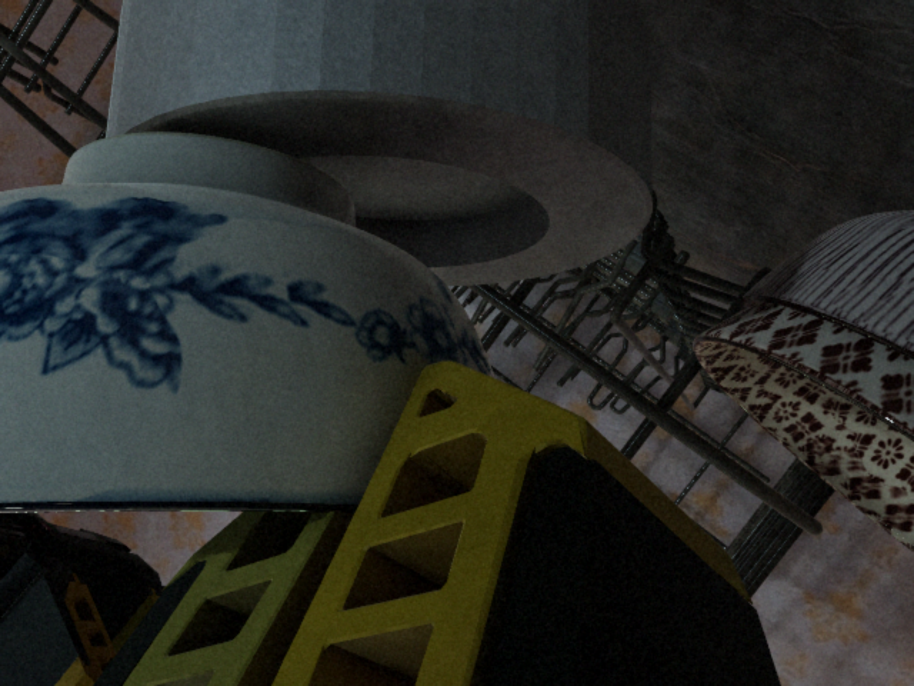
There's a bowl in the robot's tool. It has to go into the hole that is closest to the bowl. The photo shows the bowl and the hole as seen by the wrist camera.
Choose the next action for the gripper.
Move the bowl 32.5 mm right and 16.7 mm away from the camera. Then push it straight in.
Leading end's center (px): (218, 193)
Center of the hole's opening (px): (386, 223)
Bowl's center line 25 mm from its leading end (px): (205, 327)
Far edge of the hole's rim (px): (369, 266)
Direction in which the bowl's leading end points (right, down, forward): [0.03, -0.98, 0.20]
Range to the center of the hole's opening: 16.1 cm
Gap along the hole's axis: 3.1 mm
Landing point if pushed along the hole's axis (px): (220, 176)
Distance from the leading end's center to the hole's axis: 36.5 mm
